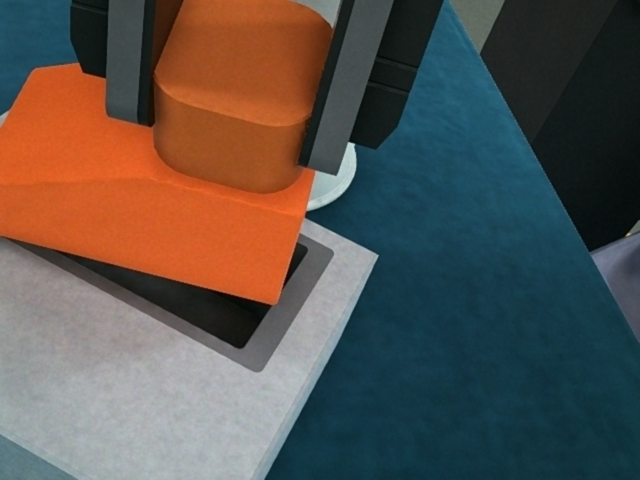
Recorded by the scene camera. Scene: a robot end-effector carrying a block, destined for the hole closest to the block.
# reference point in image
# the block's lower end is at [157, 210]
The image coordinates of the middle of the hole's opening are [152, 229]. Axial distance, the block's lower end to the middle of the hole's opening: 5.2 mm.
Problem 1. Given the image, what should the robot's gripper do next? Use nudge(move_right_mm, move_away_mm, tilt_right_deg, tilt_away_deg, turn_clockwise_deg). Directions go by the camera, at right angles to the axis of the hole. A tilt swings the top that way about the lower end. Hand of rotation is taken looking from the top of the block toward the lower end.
nudge(-0.6, -1.5, 4, 13, 16)

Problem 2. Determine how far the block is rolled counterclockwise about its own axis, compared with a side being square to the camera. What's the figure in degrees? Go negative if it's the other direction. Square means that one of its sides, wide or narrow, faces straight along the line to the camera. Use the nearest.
-19
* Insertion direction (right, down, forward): [-0.24, 0.66, 0.71]
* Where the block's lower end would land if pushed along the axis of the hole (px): [155, 225]
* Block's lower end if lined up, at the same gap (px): [153, 214]
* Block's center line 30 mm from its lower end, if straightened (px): [168, 105]
